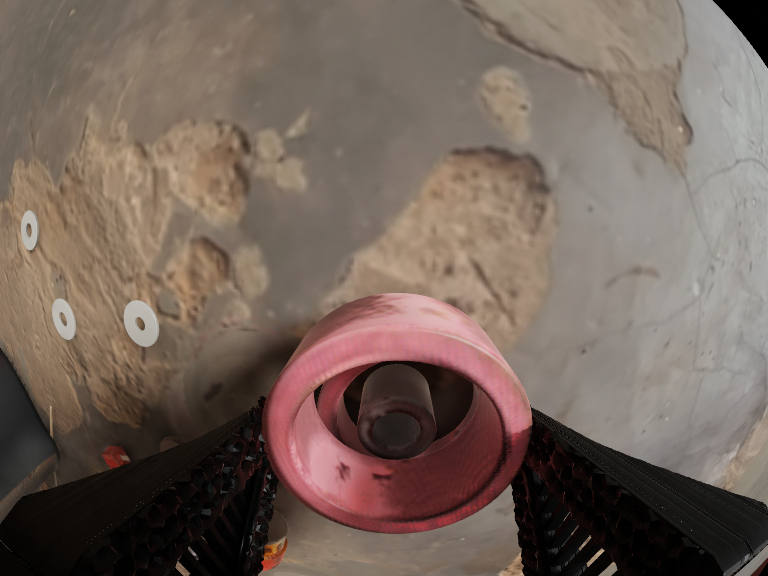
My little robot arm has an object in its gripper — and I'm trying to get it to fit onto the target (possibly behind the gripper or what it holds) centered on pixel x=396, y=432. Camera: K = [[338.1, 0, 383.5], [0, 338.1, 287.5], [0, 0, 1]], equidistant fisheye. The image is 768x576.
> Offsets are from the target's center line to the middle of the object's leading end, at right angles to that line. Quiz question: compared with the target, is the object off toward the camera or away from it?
Toward it
